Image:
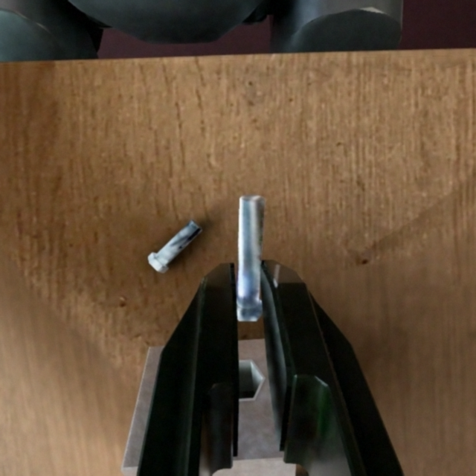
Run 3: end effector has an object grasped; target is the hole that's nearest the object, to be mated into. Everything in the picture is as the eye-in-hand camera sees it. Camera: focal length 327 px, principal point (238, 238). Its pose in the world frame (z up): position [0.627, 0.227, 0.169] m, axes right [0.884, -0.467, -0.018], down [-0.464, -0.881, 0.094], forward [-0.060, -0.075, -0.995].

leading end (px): (247, 312)
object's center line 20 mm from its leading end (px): (249, 260)
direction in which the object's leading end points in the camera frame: [-0.03, 0.92, 0.39]
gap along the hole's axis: 35.3 mm
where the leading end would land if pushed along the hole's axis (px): (252, 372)
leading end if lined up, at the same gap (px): (233, 320)
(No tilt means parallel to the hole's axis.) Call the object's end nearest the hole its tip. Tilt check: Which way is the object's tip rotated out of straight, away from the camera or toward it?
The tip is rotated 12° toward the camera.
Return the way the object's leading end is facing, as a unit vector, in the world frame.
[-0.48, -0.83, -0.30]
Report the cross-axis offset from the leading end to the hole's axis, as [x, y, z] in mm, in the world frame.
[-4.8, 0.5, 2.5]
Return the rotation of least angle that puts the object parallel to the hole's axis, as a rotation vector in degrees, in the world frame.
[10, -8, 6]
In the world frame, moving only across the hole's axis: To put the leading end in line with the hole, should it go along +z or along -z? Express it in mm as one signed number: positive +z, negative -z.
2.5
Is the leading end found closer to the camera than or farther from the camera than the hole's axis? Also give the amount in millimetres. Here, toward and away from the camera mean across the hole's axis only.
2.6 mm farther
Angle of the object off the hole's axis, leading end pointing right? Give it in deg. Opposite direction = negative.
-7
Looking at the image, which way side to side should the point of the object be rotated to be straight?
Right
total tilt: 14 degrees
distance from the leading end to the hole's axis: 5.4 mm
